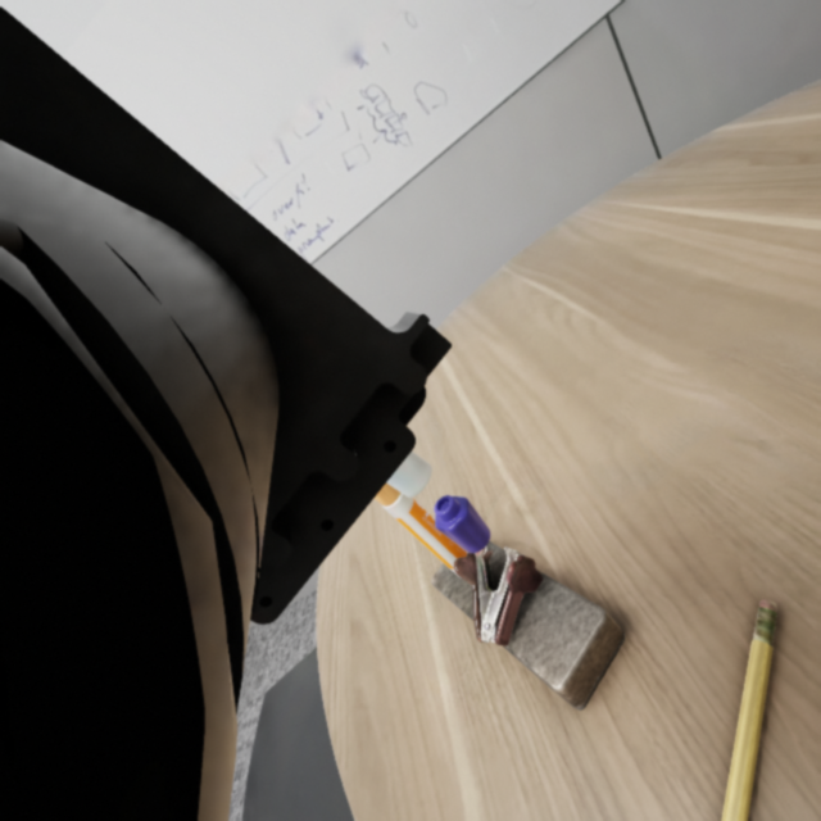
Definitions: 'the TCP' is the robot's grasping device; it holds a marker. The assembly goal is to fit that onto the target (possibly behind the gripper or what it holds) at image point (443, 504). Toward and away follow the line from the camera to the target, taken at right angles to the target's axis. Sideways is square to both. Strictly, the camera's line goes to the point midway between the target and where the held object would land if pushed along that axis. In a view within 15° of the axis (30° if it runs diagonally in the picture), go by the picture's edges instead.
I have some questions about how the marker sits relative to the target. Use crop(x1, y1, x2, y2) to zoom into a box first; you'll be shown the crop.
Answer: crop(370, 440, 500, 570)
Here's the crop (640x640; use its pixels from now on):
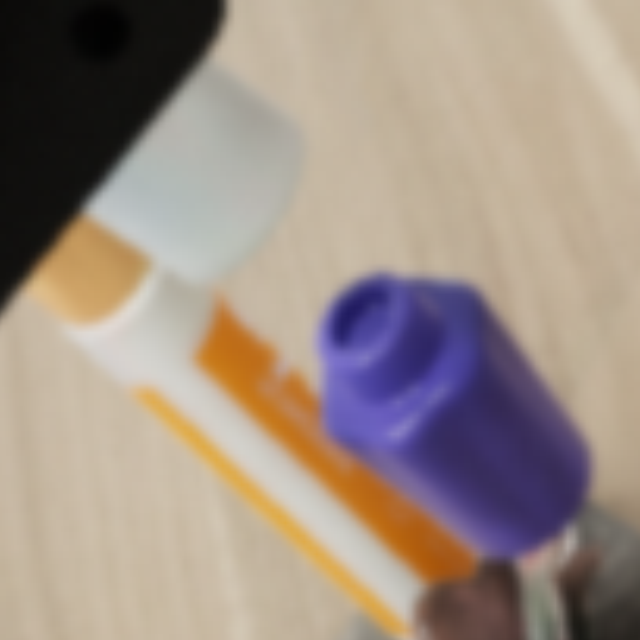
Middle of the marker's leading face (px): [239, 196]
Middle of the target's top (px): [360, 318]
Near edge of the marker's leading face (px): [273, 234]
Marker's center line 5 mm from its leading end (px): [198, 168]
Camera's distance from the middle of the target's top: 20.5 cm
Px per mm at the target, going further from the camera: 6.8
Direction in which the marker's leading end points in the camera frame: [0.73, 0.56, 0.40]
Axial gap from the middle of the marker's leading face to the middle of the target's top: 16.9 mm
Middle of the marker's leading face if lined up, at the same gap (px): [253, 208]
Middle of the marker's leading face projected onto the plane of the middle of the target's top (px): [344, 305]

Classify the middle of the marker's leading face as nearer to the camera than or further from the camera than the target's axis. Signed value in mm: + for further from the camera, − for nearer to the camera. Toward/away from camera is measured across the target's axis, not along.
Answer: 2.9

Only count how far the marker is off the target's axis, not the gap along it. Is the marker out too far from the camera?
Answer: Yes

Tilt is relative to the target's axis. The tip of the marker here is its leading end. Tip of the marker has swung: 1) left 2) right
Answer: 2

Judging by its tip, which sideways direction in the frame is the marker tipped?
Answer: Right
